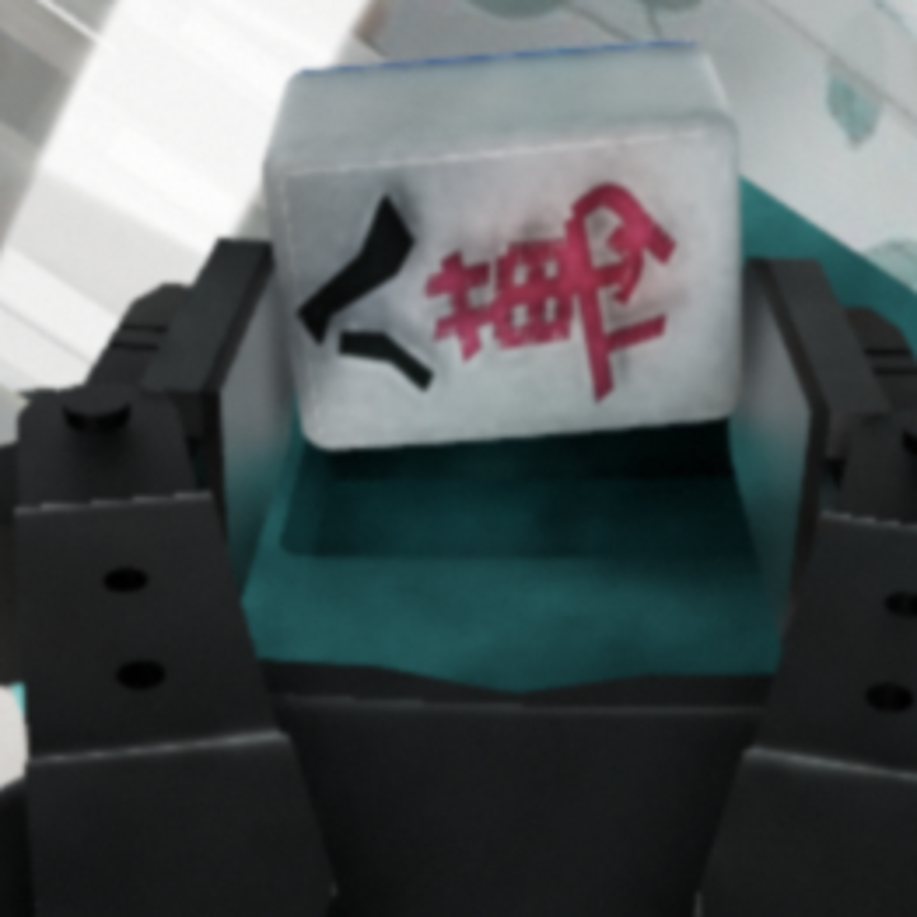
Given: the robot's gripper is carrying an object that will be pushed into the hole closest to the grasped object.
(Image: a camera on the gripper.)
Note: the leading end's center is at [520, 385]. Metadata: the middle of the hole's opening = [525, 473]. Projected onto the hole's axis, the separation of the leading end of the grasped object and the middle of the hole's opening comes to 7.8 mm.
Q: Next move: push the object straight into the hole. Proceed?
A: No. Swing the object's back end 4° toward the camera, pivoting on its leading end. Twist it 5° clockwise, as seen from its back end. Move the object 4.8 mm toward the camera. Then slide it straight in.
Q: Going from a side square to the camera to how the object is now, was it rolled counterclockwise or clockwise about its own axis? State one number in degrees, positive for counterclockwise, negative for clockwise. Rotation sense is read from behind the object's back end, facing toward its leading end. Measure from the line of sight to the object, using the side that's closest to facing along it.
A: -1
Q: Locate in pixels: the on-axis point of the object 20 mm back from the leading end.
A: [505, 214]
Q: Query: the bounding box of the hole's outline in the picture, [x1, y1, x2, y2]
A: [275, 393, 767, 555]
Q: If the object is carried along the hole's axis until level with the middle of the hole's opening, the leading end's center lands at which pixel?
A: [524, 444]
